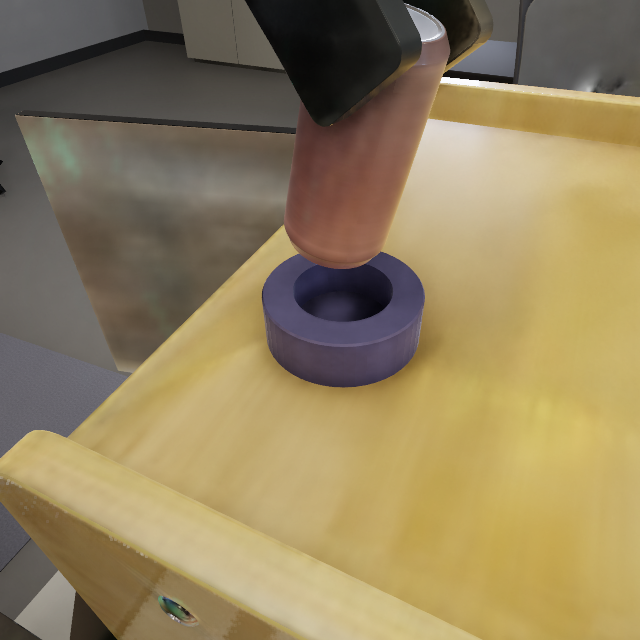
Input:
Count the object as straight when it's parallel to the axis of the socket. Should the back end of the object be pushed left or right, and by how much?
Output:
Left, 11°
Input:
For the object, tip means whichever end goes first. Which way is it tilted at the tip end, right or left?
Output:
left
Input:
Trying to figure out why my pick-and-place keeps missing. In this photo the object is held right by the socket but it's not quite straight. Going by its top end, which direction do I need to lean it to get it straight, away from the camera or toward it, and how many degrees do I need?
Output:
Away from the camera, 7°
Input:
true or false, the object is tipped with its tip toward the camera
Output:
false
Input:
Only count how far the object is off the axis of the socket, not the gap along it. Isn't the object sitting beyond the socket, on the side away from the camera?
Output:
Yes
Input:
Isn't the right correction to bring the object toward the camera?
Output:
Yes
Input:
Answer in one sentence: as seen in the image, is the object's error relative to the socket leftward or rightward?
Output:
Its error is leftward.
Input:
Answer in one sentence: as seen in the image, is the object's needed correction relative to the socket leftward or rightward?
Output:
Its needed correction is rightward.
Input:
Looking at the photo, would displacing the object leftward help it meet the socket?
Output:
No
